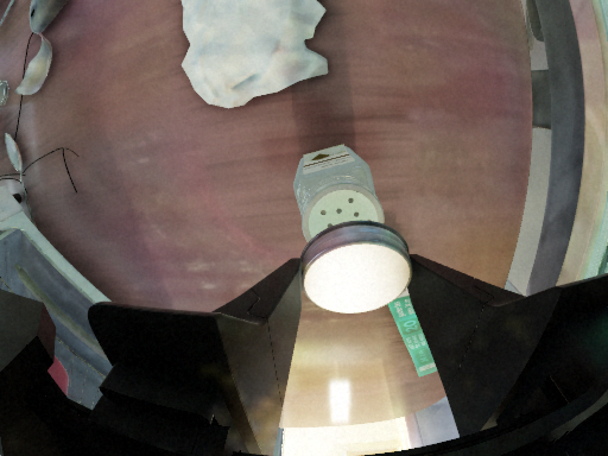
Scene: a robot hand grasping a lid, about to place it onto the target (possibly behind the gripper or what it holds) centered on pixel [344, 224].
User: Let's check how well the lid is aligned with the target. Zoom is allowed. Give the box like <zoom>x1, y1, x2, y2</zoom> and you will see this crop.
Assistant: <zoom>230, 130, 440, 340</zoom>
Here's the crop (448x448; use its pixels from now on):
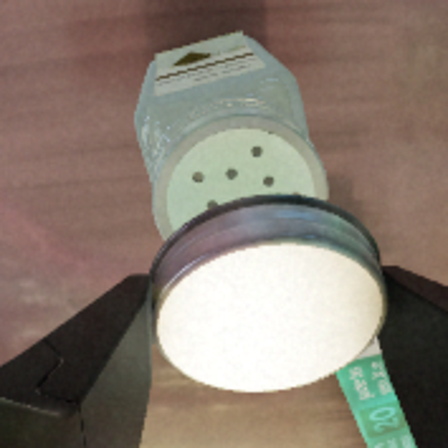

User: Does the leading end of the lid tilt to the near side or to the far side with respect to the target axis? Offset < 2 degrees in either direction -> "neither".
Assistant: near side
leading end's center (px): (265, 285)
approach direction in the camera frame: [0.03, -0.41, 0.91]
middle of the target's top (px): (242, 201)

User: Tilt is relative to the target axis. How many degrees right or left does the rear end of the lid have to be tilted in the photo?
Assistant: 5° right.

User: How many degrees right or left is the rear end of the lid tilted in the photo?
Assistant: 5° left.
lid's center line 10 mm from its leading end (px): (270, 326)
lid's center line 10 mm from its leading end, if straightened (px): (273, 315)
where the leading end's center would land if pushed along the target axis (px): (252, 234)

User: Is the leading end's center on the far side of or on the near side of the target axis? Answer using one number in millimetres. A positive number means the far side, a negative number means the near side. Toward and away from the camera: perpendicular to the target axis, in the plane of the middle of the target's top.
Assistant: +8.4

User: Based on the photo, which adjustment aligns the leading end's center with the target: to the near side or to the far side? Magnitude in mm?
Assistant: near side, 8.4 mm
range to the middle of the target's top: 12.5 cm
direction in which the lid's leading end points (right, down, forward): [0.04, -0.63, 0.78]
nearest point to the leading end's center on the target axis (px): (255, 248)
